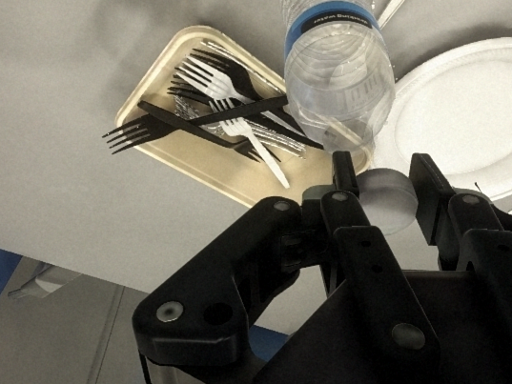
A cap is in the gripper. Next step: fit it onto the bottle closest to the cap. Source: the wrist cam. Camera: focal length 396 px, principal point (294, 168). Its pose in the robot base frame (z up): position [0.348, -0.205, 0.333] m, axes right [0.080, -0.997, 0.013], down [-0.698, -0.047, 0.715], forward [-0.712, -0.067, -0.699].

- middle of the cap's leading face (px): (377, 193)
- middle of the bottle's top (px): (349, 151)
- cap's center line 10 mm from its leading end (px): (381, 210)
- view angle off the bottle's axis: 44 degrees
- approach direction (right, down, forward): [-0.01, -0.71, 0.70]
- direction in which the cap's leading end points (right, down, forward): [0.01, -0.64, 0.77]
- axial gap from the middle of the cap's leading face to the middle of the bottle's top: 26.8 mm
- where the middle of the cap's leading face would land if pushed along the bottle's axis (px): (368, 150)
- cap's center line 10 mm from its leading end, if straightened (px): (381, 211)
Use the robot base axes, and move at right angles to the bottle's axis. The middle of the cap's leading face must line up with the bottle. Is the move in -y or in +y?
+y
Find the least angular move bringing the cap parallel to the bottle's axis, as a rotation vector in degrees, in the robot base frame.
[2, -6, 0]
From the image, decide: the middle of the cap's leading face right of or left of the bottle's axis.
right
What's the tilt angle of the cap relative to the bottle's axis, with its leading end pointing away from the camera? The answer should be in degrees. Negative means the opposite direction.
+6
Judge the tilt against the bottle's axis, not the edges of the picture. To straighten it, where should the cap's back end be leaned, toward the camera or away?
It should be leaned away from the camera.
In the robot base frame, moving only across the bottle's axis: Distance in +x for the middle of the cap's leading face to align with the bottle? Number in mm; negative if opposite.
-1.3
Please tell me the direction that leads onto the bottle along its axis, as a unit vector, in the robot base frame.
[0.00, 0.00, -1.00]
